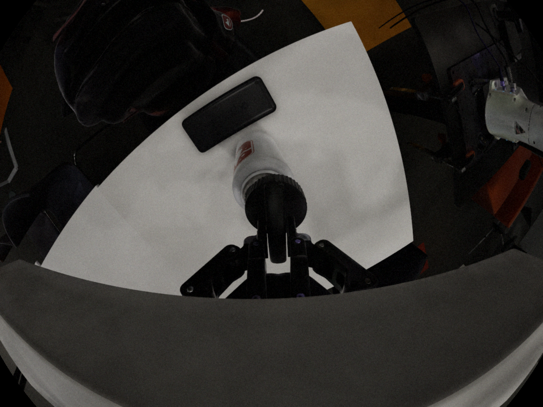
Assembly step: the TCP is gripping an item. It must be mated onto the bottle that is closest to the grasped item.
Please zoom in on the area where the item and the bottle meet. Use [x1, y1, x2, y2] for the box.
[210, 170, 320, 280]
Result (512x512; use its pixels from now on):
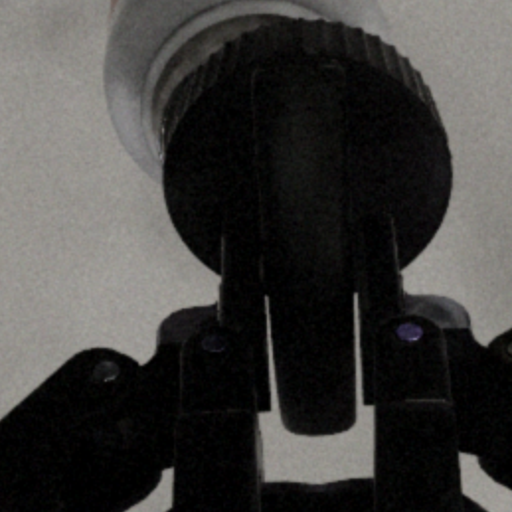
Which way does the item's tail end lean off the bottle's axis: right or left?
left
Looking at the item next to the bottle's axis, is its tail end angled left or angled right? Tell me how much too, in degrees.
left, 6.9°
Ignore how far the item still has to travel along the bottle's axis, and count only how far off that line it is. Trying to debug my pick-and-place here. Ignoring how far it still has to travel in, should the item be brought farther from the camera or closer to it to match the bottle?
Farther
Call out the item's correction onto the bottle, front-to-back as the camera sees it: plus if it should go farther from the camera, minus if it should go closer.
+6.5 mm
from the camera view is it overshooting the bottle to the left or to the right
to the right
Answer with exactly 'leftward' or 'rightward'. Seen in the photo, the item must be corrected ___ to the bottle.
leftward
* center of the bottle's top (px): [263, 138]
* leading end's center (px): [306, 140]
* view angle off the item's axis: 29.9°
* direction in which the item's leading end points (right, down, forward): [0.00, -0.51, 0.86]
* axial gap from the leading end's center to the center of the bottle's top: 17.8 mm
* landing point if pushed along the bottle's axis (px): [297, 109]
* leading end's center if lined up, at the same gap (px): [269, 172]
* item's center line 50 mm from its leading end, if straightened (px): [337, 254]
